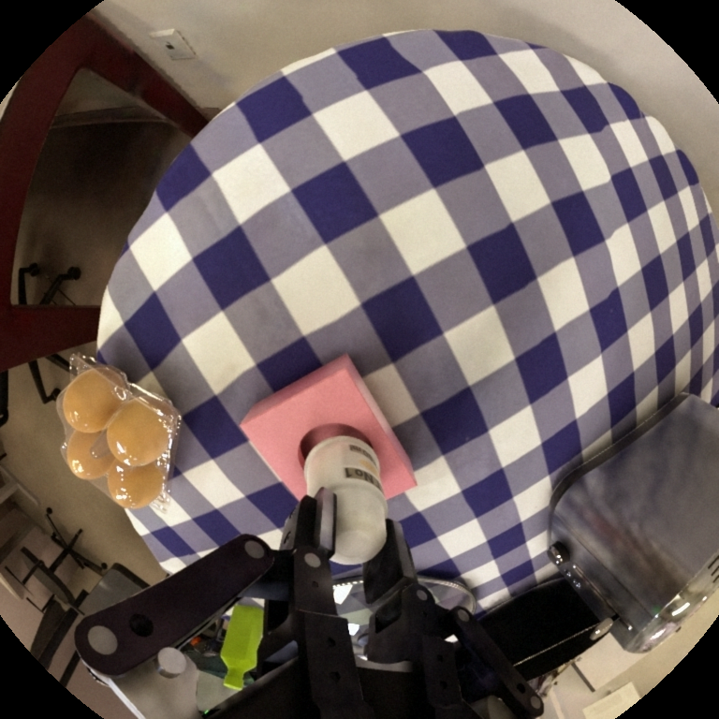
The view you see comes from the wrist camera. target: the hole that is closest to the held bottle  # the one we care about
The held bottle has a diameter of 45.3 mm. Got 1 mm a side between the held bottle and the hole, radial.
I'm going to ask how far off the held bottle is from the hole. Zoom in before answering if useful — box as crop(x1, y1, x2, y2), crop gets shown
crop(270, 400, 490, 620)
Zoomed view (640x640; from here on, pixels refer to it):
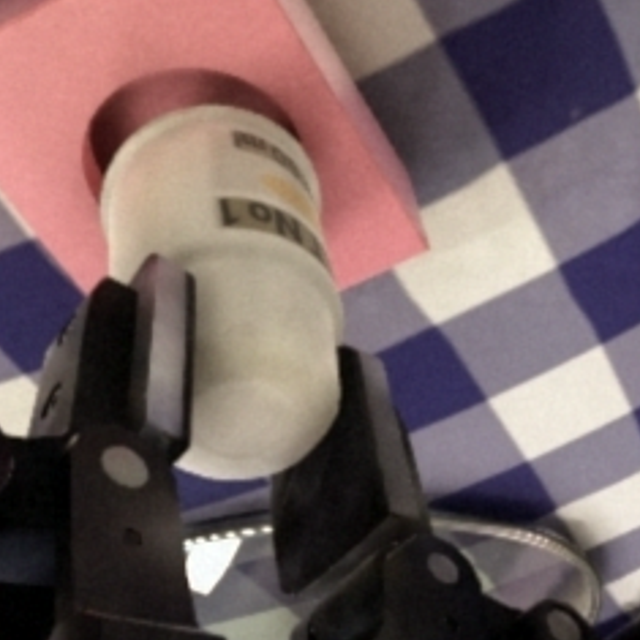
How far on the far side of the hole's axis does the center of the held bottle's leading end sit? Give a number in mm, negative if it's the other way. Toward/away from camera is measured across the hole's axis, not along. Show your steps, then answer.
Leading end at (210, 204), hole at (192, 165)
Gap along the axis ≈ 6.1 mm
Pushed straight in, it lands at (211, 188)
Its miss has a component of 21.2 px to the far side
Scale that way ≈ 3.81 px/mm
Offset = 21.2 / 3.81 = 5.6 mm
Answer: 5.6
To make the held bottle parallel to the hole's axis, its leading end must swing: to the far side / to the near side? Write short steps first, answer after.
If it were straight, the held bottle would be seen about 36° from end-on
It's seen about 26° from end-on
Its rear end leans 36 - 26 = 10° to the near side, so its leading end points to the far side
Answer: Near side
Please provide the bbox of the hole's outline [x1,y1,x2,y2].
[82, 67, 304, 251]
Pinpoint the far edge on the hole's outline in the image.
(187, 251)
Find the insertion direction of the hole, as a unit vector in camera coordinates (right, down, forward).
[-0.02, -0.26, 0.96]
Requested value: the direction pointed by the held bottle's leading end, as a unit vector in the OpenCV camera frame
[-0.11, -0.09, 0.99]
